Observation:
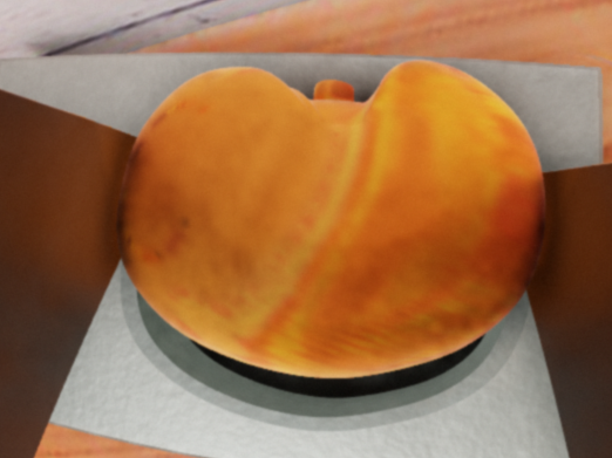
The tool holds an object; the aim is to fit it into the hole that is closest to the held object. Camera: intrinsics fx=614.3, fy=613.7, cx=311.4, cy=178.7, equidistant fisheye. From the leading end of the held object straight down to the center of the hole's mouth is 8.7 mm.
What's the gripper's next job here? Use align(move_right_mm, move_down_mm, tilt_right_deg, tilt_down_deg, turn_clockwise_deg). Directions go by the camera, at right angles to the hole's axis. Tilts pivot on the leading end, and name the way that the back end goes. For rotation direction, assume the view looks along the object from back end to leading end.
align(-4.0, 7.7, -11, 9, 0)

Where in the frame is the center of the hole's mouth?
(315, 272)

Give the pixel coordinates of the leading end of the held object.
(331, 225)

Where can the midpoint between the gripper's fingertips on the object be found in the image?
(330, 180)

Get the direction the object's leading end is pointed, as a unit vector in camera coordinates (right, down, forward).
[-0.02, 0.28, 0.96]

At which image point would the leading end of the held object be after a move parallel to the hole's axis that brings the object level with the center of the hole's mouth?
(338, 227)

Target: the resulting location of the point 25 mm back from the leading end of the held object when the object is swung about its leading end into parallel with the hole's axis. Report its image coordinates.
(300, 215)

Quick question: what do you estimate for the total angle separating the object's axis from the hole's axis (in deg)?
14 degrees
